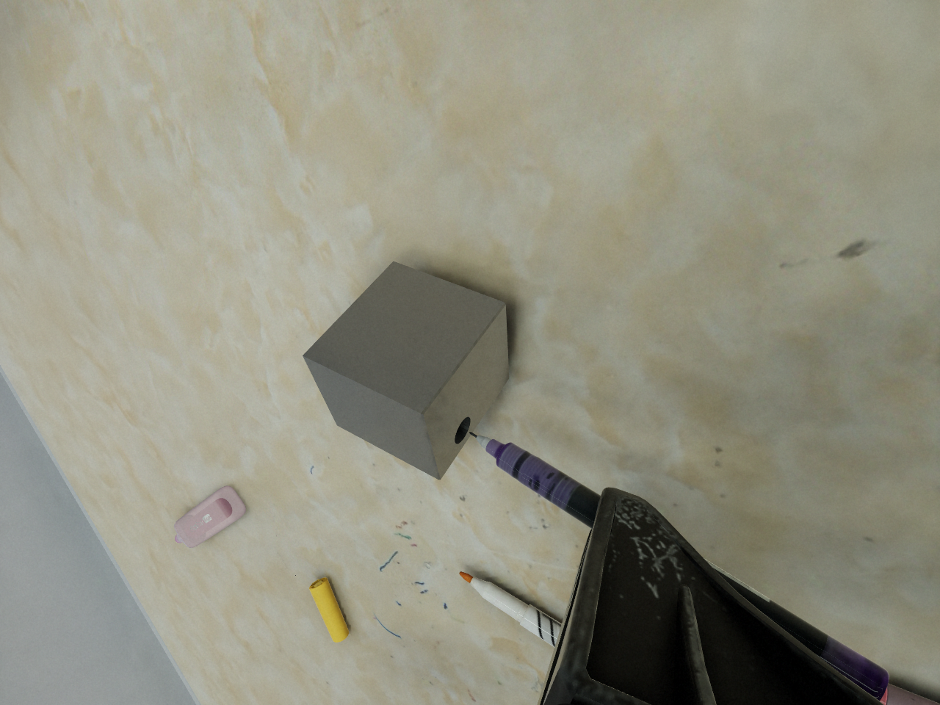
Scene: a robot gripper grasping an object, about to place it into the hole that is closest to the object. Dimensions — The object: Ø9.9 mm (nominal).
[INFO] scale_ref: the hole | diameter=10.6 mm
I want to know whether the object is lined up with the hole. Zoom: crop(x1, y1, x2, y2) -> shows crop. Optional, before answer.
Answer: crop(370, 360, 550, 540)
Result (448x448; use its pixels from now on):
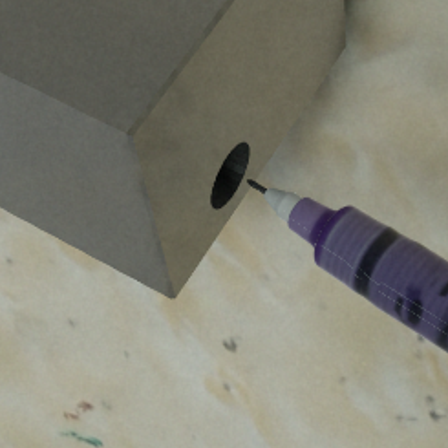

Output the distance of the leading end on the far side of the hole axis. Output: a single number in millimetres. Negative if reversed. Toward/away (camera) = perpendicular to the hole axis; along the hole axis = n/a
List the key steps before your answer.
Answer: Leading end at [247, 180], hole at [230, 175]
Gap along the axis ≈ 5.5 mm
Pushed straight in, it lands at [213, 163]
Its miss has a component of 20.6 px nearer to the camera
Scale that way ≈ 2.46 px/mm
Offset = 20.6 / 2.46 = 8.4 mm
Answer: -8.4

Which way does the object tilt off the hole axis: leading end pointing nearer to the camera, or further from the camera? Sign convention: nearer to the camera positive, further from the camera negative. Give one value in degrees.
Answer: -6
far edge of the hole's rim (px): [241, 181]
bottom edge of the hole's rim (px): [214, 209]
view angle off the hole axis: 70°
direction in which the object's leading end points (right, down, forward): [-0.77, -0.41, 0.49]
